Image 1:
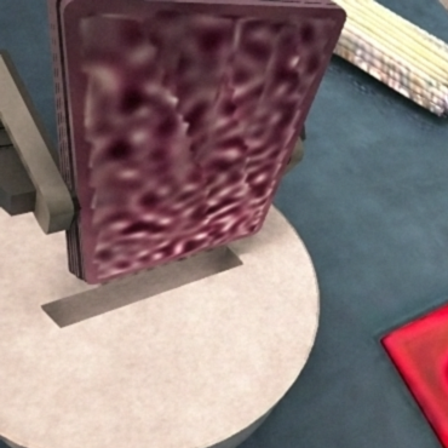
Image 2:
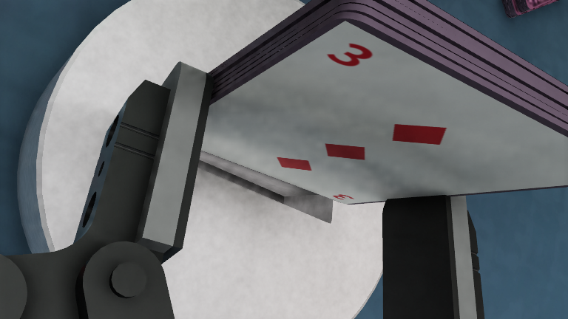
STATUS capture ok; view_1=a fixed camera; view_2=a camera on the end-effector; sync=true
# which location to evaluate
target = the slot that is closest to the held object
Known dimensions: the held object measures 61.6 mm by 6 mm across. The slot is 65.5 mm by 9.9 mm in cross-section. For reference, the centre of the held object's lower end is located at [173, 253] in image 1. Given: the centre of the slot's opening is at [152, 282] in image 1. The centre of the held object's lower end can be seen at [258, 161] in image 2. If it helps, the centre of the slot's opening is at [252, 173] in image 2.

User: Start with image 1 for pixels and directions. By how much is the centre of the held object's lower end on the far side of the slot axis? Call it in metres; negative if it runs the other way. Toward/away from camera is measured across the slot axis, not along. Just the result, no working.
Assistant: +0.003
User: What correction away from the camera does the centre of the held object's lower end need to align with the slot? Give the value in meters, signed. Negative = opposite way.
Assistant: -0.003
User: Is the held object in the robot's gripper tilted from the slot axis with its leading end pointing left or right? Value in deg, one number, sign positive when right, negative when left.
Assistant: -4
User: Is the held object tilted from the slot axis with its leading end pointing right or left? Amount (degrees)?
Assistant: 4 deg left
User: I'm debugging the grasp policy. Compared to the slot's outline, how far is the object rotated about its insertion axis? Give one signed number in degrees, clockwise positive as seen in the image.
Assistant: -2°
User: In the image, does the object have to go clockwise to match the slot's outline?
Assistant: Yes.
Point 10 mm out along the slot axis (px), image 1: [152, 268]
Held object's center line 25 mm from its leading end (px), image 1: [183, 207]
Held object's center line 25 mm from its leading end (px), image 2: [301, 150]
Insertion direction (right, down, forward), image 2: [-0.51, 0.08, 0.85]
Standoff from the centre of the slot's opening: 0.016 m
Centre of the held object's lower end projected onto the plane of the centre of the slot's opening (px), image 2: [233, 165]
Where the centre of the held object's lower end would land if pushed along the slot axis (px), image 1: [172, 276]
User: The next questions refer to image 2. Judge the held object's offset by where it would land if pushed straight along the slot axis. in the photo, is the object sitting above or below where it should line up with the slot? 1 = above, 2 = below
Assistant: 1
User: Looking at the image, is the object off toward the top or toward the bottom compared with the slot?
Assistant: It's off toward the top of the image.
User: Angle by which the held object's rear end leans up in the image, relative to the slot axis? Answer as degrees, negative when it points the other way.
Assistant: +2
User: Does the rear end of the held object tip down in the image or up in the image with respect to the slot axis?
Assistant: Up
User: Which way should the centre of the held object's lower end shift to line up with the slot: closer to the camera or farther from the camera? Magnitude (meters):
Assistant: 0.006 m farther
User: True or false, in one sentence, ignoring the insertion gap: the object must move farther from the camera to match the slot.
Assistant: True, it must move farther from the camera.
